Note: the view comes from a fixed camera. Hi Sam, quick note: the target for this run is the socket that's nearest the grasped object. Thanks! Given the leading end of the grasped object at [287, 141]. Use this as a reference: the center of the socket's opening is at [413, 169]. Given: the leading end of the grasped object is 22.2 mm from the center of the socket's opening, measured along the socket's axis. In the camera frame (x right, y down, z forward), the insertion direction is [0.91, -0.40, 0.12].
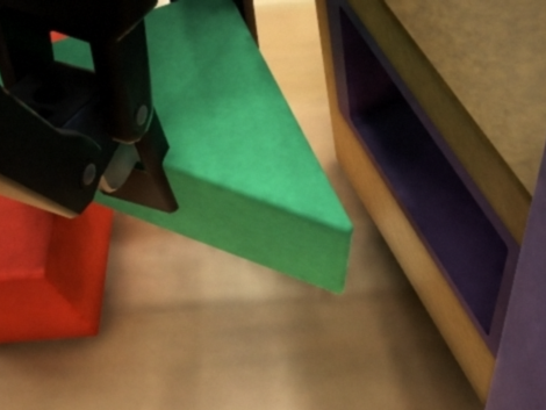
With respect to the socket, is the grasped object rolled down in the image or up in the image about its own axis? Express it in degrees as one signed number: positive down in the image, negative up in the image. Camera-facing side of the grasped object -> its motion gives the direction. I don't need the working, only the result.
9
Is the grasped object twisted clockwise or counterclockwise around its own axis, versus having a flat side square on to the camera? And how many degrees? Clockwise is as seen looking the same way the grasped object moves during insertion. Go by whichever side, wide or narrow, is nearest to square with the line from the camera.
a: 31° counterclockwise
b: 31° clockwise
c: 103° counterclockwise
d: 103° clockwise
a
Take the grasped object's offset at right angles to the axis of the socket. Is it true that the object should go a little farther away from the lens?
No
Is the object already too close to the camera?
No
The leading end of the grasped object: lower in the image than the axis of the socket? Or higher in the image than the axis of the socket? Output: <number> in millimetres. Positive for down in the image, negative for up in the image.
-17.9
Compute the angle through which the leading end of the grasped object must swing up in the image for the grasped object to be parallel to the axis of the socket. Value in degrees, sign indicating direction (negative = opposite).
1
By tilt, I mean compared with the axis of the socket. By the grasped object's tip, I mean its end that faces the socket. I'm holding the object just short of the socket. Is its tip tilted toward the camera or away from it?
Away from the camera.
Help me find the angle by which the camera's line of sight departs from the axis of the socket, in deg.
73°
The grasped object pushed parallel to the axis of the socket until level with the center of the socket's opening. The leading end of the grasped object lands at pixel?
[366, 109]
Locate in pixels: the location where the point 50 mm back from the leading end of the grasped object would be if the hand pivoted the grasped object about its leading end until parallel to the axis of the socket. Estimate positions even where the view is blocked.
[101, 218]
